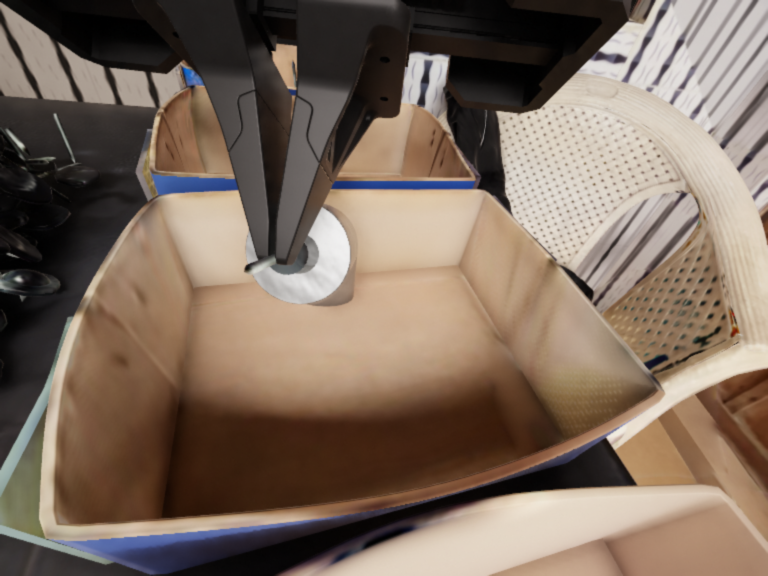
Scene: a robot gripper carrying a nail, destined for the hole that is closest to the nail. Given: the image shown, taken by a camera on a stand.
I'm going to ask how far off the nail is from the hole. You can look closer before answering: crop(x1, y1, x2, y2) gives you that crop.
crop(230, 210, 360, 340)
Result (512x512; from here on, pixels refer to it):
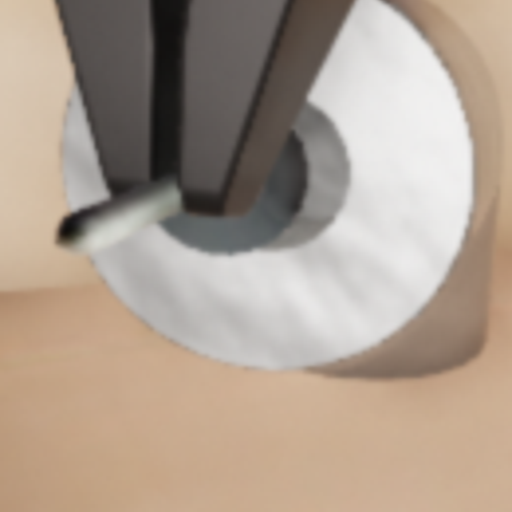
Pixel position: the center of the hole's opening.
(268, 171)
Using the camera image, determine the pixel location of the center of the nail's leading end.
(227, 171)
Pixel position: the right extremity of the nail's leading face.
(311, 171)
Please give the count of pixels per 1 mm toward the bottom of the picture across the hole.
9.5
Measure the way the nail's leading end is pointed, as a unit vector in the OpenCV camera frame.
[-0.01, -0.22, 0.98]
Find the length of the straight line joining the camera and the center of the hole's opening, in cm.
14.7 cm
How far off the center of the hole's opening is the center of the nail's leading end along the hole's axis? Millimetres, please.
Hard to tell when looking along the axis: about 8 to 24 mm. A side view would help.
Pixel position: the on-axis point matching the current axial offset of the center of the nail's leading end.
(241, 183)
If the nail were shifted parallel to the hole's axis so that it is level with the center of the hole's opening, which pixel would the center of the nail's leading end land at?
(255, 159)
